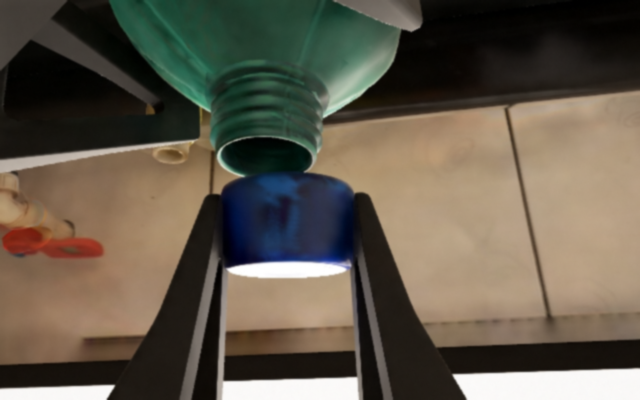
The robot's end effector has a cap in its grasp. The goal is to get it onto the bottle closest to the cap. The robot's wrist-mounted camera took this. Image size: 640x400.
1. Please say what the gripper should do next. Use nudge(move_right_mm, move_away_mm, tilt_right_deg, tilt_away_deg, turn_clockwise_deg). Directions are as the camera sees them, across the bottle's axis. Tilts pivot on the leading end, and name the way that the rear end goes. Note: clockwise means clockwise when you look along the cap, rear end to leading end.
nudge(-5.9, 0.6, -1, -6, 0)

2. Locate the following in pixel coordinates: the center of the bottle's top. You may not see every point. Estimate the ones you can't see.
(266, 159)

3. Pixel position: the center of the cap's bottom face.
(288, 193)

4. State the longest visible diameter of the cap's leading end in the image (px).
134 px

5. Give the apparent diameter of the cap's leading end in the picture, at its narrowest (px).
39 px

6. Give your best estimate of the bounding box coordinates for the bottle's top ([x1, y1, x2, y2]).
[214, 134, 316, 180]

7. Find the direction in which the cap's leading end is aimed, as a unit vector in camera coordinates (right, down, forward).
[-0.02, -0.96, 0.28]

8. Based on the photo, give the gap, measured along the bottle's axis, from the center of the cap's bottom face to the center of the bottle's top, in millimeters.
9.9 mm

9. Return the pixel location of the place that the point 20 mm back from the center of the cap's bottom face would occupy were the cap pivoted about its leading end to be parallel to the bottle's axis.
(288, 268)

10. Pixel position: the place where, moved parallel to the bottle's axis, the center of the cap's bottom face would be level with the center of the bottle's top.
(288, 159)
